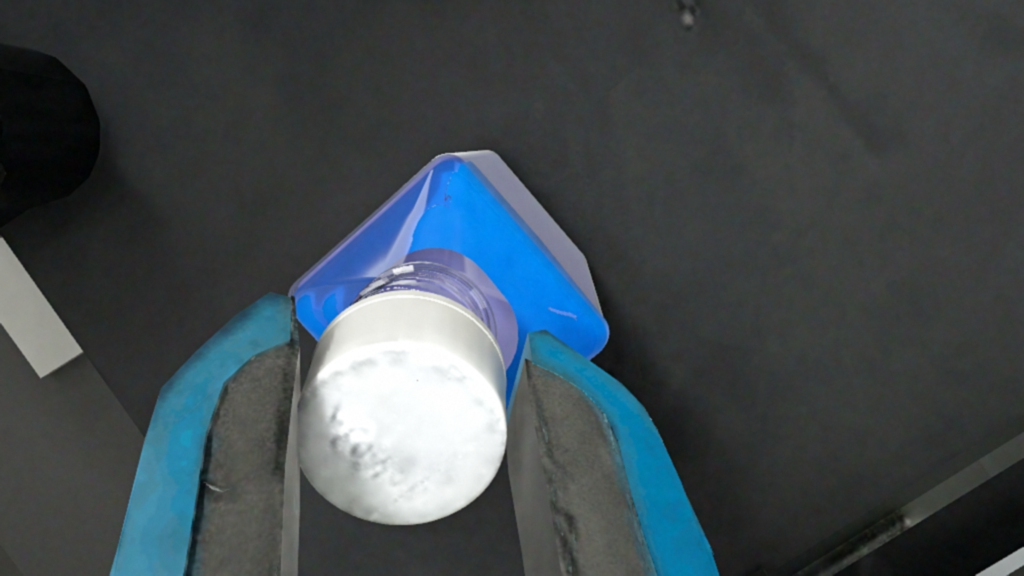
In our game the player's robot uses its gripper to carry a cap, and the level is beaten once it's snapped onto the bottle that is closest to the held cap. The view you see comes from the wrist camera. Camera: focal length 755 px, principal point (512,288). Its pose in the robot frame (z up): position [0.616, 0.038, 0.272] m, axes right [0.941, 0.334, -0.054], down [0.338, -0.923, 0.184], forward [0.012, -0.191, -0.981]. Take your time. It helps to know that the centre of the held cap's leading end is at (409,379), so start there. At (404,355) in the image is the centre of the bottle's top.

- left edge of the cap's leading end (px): (310,382)
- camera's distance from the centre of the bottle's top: 17.8 cm
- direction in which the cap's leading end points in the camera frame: [-0.05, -0.36, 0.93]
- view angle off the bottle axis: 19°
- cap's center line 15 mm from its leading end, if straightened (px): (394,403)
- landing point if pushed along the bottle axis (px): (422,357)

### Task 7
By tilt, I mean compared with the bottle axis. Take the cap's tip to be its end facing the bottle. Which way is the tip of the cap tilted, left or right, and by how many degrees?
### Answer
Left, 6 degrees

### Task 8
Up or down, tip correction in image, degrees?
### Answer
Down 11°

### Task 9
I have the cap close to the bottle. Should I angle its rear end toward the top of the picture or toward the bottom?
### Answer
Top

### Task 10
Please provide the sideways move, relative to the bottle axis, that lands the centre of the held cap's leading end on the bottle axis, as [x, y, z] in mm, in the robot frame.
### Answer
[-4.1, -1.0, 0.0]

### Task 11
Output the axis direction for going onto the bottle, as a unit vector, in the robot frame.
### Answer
[0.00, 0.00, -1.00]

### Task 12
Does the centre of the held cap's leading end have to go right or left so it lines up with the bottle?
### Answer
left

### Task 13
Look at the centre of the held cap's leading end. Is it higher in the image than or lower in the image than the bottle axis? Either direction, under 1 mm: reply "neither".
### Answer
neither

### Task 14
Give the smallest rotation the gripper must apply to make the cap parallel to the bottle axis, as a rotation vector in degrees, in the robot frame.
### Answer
[-8, -9, 0]
